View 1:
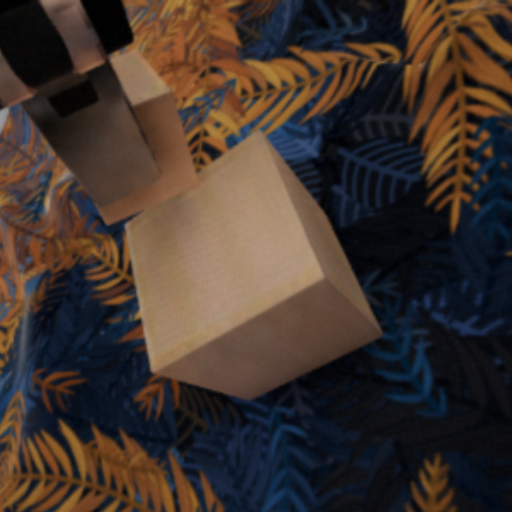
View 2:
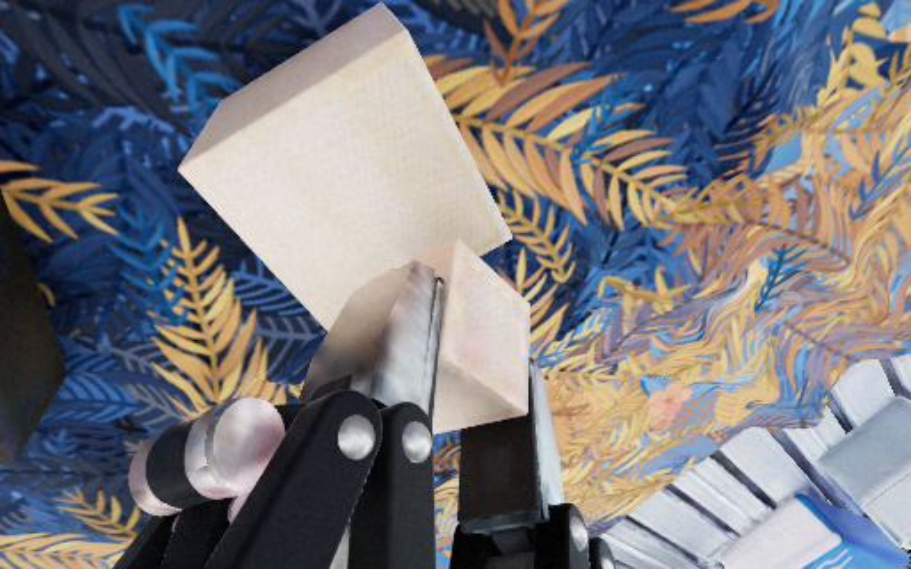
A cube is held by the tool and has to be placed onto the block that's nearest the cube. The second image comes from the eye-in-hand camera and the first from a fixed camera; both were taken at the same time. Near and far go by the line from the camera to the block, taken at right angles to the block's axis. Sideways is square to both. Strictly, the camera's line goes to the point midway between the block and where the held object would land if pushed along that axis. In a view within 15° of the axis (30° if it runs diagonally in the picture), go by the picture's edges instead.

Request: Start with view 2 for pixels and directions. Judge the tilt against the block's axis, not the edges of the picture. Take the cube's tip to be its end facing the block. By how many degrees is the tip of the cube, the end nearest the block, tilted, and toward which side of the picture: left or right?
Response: 21° to the right
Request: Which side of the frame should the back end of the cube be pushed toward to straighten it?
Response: Right
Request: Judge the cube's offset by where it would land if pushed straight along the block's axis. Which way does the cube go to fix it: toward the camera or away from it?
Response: Toward the camera, 20.5 mm.
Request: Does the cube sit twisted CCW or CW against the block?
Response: It sits twisted 14° CCW.
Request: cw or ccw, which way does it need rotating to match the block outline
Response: cw
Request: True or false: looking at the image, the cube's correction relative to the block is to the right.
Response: False
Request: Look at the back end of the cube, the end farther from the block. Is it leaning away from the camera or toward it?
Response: Away
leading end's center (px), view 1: [139, 180]
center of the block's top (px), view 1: [206, 246]
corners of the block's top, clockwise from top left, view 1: [123, 224], [259, 126], [325, 277], [150, 374]
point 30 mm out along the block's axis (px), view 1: [138, 196]
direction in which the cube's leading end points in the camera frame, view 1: [0.14, 0.59, 0.80]
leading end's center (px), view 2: [448, 292]
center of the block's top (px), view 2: [364, 208]
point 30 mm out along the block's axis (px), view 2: [373, 271]
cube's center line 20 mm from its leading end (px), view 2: [438, 362]
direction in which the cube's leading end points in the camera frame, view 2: [0.11, -0.79, 0.61]
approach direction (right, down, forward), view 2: [-0.21, -0.55, 0.81]
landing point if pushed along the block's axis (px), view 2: [437, 260]
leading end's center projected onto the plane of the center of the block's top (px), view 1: [171, 204]
